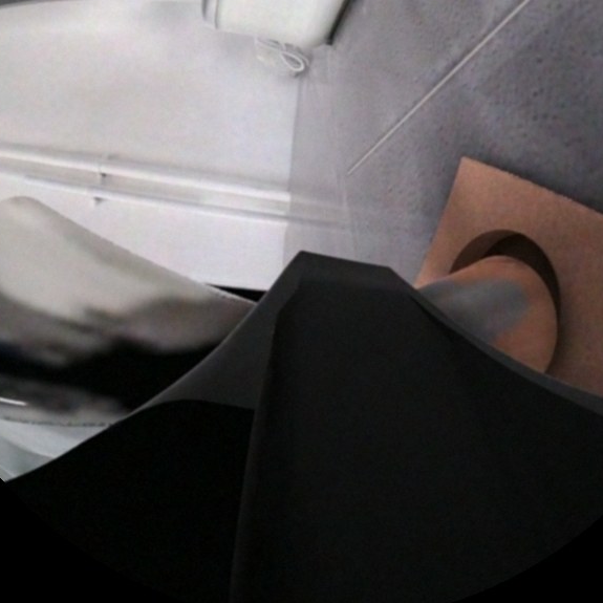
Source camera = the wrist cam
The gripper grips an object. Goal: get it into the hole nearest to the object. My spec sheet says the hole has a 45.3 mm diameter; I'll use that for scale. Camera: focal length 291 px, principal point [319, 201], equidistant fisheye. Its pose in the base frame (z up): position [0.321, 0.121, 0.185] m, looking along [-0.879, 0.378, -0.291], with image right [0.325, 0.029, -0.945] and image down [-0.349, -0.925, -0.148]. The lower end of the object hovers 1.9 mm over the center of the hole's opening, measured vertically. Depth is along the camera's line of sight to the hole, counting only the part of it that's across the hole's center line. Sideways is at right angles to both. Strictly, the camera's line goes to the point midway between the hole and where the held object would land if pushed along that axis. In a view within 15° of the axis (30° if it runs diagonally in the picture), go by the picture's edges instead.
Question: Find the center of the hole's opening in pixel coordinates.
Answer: [492, 306]

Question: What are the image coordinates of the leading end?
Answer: [494, 328]

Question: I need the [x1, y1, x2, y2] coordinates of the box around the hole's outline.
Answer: [442, 229, 560, 382]

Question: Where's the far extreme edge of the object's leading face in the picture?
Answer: [446, 333]

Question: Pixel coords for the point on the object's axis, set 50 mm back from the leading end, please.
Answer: [324, 353]

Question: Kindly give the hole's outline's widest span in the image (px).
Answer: 152 px

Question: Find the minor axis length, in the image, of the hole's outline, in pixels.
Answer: 117 px

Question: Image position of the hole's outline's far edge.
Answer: [442, 315]

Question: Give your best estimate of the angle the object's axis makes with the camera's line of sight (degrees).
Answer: 39°

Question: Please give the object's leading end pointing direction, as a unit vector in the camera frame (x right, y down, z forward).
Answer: [0.95, 0.12, 0.28]

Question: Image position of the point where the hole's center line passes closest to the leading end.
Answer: [488, 307]

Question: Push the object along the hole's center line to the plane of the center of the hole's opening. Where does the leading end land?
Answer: [498, 328]

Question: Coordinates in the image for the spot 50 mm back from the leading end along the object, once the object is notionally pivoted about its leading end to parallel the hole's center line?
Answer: [326, 347]

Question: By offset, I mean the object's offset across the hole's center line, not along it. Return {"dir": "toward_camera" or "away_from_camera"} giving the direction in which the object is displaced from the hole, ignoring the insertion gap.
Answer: {"dir": "toward_camera"}

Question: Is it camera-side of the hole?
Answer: Yes.

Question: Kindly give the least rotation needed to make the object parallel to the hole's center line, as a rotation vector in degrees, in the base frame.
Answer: [-1, 1, 0]

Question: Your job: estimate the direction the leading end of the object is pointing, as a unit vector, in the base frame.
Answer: [0.02, 0.03, -1.00]

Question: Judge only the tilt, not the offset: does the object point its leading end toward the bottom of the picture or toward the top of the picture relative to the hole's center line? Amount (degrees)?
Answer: up, 1°

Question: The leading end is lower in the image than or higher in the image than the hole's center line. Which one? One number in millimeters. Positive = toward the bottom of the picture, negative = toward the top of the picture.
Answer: 7

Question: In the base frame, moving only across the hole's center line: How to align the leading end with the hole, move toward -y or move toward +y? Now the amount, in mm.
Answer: +y, 6 mm

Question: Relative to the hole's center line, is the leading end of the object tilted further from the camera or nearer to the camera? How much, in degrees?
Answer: nearer, 1°

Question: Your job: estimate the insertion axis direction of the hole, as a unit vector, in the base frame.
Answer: [0.00, 0.00, -1.00]

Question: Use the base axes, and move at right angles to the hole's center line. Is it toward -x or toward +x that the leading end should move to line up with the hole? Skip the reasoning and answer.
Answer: -x
